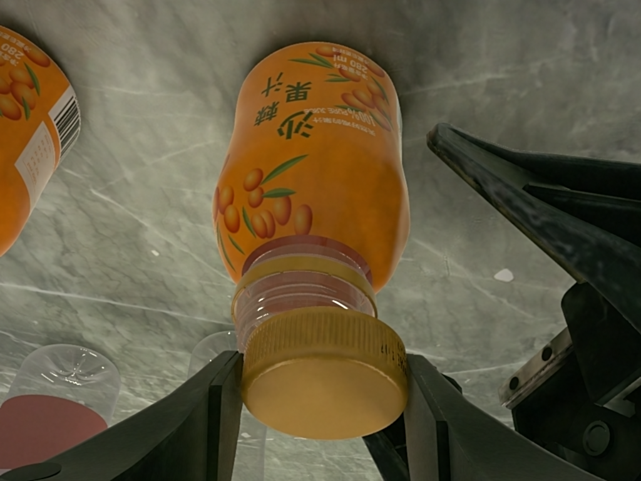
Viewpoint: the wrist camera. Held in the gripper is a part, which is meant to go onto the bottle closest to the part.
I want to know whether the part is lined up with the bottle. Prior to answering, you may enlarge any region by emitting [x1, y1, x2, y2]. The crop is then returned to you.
[180, 151, 510, 481]
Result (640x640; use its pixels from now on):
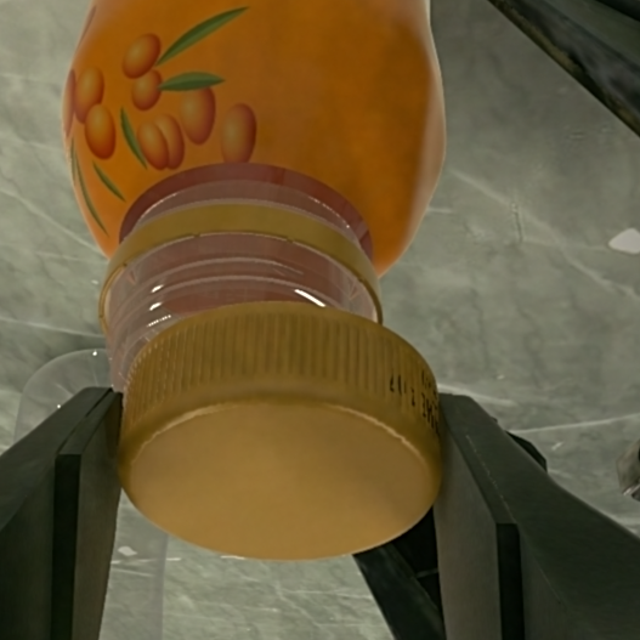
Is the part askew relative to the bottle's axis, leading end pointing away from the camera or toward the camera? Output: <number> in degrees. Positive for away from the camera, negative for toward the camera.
1
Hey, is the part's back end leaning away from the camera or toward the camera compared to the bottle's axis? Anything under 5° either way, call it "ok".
ok
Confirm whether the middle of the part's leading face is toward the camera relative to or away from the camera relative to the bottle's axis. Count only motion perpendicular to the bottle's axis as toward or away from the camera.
Toward
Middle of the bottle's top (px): (236, 385)
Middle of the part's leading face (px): (281, 399)
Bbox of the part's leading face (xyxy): [126, 300, 438, 481]
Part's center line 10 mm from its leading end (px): (279, 467)
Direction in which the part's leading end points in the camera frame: [0.04, -0.69, 0.72]
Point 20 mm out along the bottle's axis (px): (226, 522)
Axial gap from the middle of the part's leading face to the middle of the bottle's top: 4.5 mm
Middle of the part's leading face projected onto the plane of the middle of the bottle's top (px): (282, 370)
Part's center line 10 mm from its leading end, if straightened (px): (279, 468)
